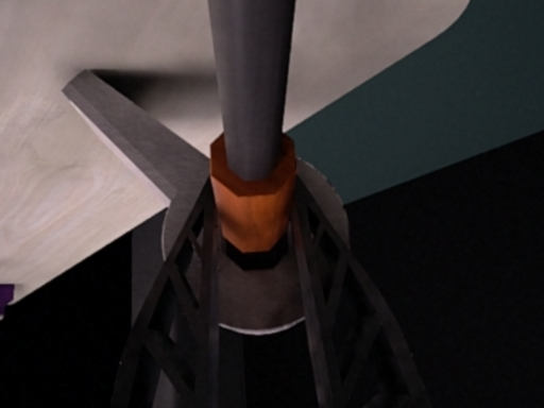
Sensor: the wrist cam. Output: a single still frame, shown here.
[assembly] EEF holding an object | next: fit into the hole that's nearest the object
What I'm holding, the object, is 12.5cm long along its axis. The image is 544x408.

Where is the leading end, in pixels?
(253, 222)

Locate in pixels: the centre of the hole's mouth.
(256, 234)

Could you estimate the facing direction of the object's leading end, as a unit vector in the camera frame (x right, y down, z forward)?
[-0.03, 0.37, 0.93]

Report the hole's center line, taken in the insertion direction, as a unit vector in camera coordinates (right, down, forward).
[-0.01, 0.28, 0.96]

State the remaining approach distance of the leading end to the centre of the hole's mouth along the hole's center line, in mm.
Unclear from nearly end-on: probably 0 to 13 mm. A look from the side would settle it.

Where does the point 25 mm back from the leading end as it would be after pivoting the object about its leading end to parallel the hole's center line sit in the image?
(251, 195)

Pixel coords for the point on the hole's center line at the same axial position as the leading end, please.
(256, 233)

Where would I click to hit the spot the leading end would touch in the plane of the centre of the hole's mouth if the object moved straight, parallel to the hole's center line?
(253, 223)

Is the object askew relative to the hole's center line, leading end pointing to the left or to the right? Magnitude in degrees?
Left, 1°

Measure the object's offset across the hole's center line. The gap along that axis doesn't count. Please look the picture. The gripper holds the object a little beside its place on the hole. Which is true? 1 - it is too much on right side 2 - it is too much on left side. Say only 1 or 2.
2

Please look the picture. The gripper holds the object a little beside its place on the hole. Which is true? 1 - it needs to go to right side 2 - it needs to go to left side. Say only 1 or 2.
1

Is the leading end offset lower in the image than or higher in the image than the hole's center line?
Higher

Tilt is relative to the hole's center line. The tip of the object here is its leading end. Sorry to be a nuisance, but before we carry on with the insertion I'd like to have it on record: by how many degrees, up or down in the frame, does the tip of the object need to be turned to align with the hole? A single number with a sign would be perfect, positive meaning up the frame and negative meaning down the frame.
+5°

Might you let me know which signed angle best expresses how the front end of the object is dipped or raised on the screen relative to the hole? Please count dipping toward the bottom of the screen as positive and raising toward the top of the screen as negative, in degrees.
+5°
